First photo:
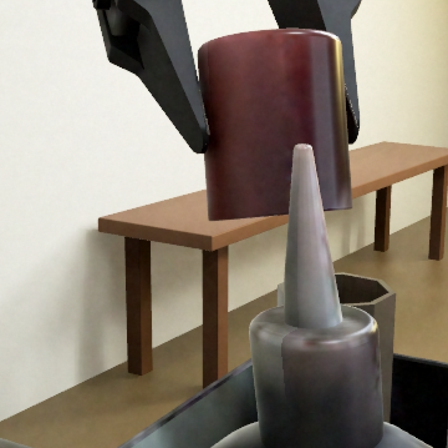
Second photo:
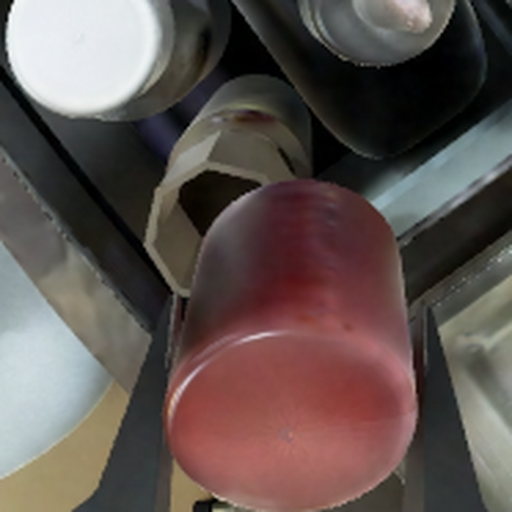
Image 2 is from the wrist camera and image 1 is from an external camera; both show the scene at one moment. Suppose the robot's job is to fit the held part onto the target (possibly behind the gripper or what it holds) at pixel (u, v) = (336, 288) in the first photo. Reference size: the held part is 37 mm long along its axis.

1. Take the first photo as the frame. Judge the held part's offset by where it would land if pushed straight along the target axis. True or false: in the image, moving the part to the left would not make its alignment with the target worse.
False

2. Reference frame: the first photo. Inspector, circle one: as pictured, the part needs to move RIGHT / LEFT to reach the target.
Right

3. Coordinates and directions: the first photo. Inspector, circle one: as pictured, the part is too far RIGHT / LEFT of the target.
Left

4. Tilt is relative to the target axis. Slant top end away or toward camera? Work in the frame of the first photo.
toward

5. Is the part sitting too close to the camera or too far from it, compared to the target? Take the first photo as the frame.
Too close

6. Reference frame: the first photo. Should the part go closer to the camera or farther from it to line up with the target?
Farther

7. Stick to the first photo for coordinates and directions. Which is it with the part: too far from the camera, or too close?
Too close to the camera, 6 mm.

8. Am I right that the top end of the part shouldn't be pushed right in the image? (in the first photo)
No

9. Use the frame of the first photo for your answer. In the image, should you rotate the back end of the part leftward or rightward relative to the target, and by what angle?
Rightward, 7°
